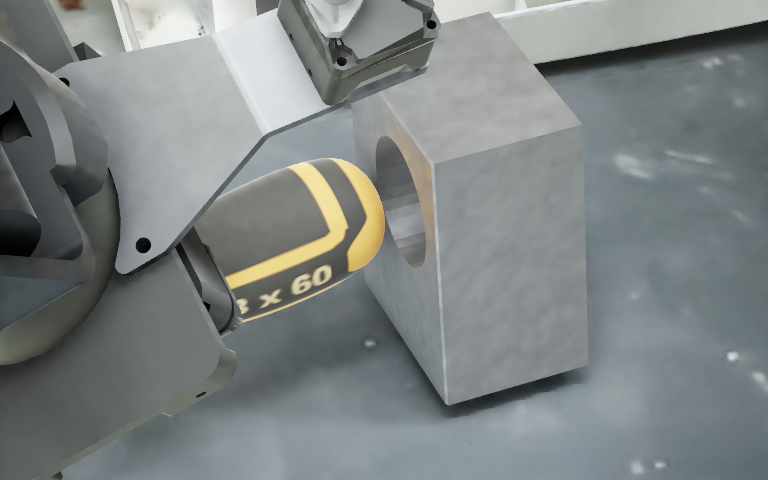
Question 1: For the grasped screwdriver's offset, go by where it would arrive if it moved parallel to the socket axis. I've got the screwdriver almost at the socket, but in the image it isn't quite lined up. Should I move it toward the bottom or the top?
bottom

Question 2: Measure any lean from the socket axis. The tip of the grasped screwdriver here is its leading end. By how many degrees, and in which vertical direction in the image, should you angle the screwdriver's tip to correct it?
8° down

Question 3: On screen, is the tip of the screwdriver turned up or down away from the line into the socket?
up

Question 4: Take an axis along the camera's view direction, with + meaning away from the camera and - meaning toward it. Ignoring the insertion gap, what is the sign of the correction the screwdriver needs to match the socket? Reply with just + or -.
-

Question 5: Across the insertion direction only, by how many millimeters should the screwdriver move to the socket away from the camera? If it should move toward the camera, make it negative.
-15.2 mm

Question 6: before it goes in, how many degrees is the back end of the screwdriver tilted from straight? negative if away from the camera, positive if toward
+3°

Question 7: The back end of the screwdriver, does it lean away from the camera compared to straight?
No
